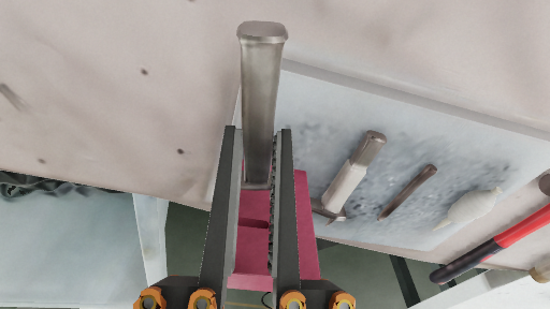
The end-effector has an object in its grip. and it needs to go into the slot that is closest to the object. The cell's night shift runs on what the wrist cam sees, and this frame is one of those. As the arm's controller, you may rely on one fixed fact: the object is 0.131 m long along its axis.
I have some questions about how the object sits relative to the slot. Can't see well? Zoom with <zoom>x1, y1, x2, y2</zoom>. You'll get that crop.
<zoom>200, 70, 410, 280</zoom>
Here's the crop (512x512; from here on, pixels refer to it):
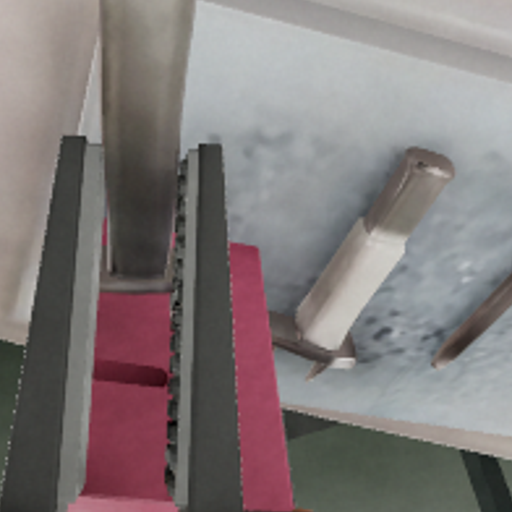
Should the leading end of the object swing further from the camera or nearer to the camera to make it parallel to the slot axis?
nearer
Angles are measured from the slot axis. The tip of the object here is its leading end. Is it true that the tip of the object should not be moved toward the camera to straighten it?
No
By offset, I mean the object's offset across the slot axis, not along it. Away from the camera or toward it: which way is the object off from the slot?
away
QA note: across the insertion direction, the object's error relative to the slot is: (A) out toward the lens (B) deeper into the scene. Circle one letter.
B
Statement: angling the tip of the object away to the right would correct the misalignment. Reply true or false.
false
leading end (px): (131, 319)
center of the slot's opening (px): (119, 372)
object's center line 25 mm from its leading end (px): (133, 278)
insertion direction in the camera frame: [-0.28, 0.70, 0.66]
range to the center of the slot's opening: 20.4 cm
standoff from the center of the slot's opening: 14.9 mm
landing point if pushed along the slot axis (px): (121, 347)
